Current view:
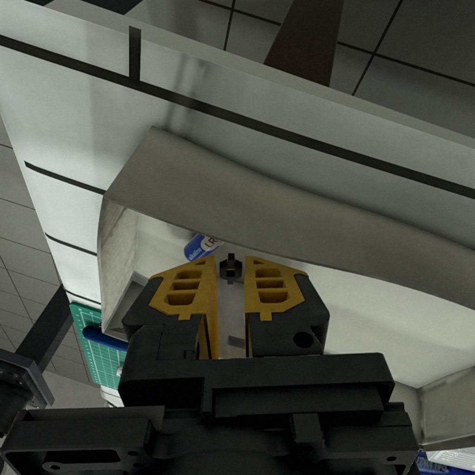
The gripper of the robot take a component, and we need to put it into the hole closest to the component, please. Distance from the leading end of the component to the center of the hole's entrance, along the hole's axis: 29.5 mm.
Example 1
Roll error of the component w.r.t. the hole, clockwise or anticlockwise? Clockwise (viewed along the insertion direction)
Anticlockwise

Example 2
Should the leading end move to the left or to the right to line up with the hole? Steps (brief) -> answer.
Leading end at (230, 281), hole at (238, 342)
Gap along the axis ≈ 29.5 mm
Pushed straight in, it lands at (228, 310)
Its miss has a component of 12.4 px to the left
Scale that way ≈ 1.79 px/mm
Offset = 12.4 / 1.79 = 6.9 mm
Final answer: Right

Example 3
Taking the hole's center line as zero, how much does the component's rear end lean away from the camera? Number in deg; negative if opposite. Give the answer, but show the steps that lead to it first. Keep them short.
If it were straight, the component would be seen about 34° from end-on
It's seen about 29° from end-on
Its rear end leans 34 - 29 = 5° nearer to the camera, so its leading end points further from the camera
Final answer: -5

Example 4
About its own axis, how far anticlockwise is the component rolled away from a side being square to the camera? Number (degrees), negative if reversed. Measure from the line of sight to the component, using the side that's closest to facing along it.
+3

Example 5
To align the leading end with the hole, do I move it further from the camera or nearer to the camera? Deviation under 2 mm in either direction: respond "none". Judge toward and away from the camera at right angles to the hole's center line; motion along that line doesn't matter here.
Nearer

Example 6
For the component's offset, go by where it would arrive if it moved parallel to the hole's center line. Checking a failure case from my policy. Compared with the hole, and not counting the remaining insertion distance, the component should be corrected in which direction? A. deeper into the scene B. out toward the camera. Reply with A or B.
B
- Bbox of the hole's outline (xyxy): [226, 335, 250, 350]
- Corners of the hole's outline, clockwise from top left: (228, 335), (250, 340), (248, 350), (226, 344)
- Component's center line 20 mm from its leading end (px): (231, 260)
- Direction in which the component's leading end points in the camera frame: [-0.04, 0.59, 0.81]
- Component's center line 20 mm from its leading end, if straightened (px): (231, 257)
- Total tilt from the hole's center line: 5 deg
